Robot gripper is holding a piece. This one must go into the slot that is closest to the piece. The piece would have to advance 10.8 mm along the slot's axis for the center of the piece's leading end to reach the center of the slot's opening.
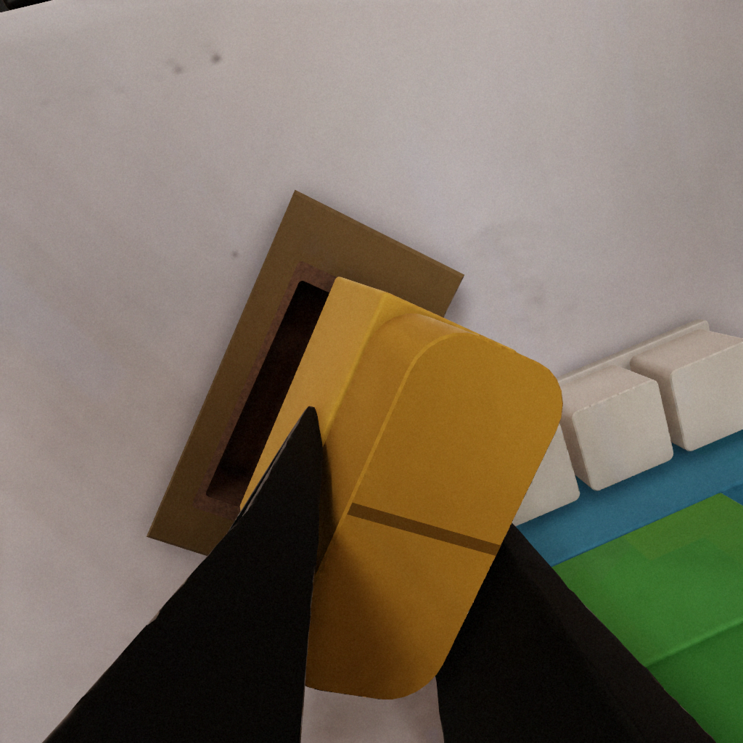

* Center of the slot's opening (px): (306, 413)
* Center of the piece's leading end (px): (341, 414)
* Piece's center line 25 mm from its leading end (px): (368, 451)
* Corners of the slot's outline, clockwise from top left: (300, 279), (409, 329), (311, 532), (204, 495)
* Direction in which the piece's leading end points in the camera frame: [-0.28, -0.23, 0.93]
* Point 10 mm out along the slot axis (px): (307, 425)
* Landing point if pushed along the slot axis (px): (337, 401)
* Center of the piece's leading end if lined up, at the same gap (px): (307, 426)
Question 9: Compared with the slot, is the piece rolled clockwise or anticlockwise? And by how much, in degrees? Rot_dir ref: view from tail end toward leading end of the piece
1° anticlockwise
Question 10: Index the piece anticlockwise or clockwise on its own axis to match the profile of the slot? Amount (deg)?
1° clockwise
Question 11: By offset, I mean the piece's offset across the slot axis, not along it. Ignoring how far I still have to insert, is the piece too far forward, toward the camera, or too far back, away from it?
It's too far forward.
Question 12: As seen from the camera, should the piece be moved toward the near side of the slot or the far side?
far
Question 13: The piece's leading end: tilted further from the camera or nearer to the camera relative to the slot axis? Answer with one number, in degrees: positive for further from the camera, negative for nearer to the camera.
-1
